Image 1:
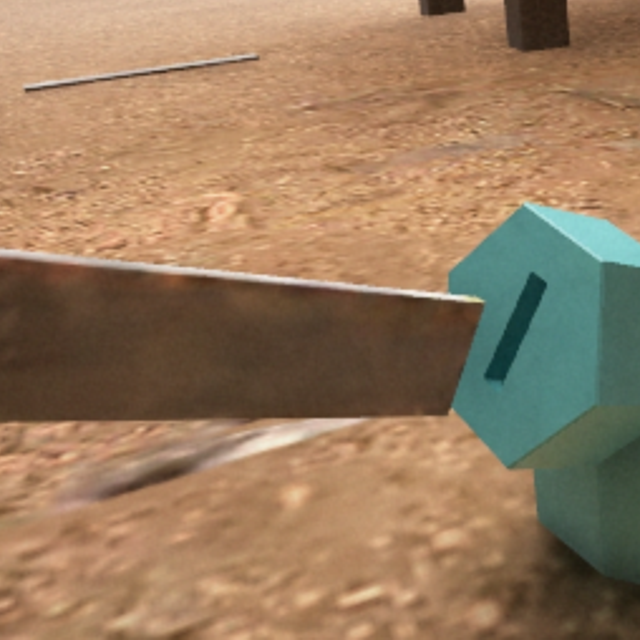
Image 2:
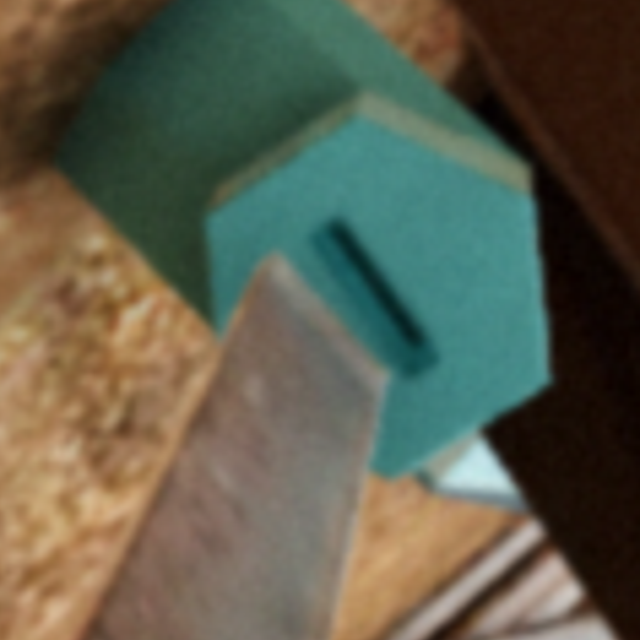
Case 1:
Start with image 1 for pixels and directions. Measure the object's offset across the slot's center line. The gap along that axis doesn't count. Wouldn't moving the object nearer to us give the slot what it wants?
No
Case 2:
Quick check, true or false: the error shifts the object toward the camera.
True
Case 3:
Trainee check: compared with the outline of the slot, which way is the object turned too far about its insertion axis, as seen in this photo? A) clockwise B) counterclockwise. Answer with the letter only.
B
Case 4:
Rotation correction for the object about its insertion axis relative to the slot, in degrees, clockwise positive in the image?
+7
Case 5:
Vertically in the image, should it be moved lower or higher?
Higher
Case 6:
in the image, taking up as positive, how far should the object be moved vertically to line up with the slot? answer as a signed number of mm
+4.5 mm
